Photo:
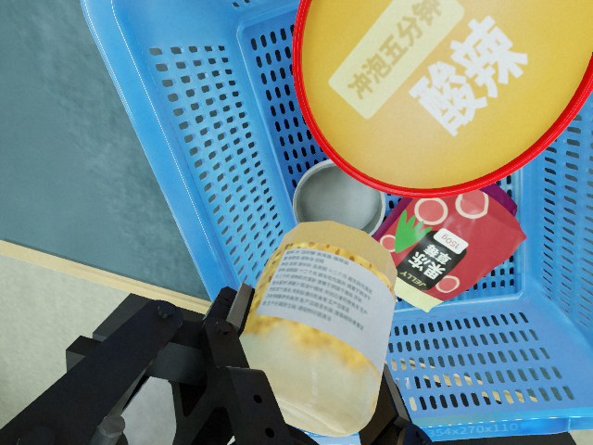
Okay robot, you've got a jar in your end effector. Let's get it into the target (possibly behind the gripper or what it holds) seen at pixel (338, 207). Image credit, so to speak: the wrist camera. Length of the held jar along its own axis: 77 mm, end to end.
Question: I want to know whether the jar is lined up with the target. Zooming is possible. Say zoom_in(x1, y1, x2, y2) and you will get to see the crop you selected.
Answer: zoom_in(120, 75, 490, 445)
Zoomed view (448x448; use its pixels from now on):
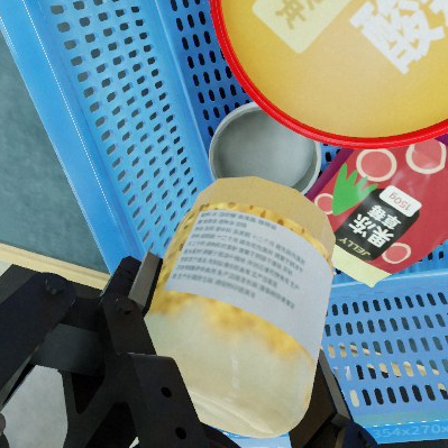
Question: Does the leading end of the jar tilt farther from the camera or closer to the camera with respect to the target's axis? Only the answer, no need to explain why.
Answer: closer
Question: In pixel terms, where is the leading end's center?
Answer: (262, 225)
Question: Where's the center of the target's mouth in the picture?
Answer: (264, 160)
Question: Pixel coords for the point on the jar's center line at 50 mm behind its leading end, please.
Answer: (226, 331)
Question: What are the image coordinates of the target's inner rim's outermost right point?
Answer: (317, 161)
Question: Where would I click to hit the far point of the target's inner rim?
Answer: (262, 206)
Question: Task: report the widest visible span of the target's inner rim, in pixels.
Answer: 105 px
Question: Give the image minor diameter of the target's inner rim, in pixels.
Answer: 96 px
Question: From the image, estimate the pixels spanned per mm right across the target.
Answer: 1.6
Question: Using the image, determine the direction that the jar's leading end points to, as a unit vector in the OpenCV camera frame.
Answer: [0.34, -0.71, 0.61]
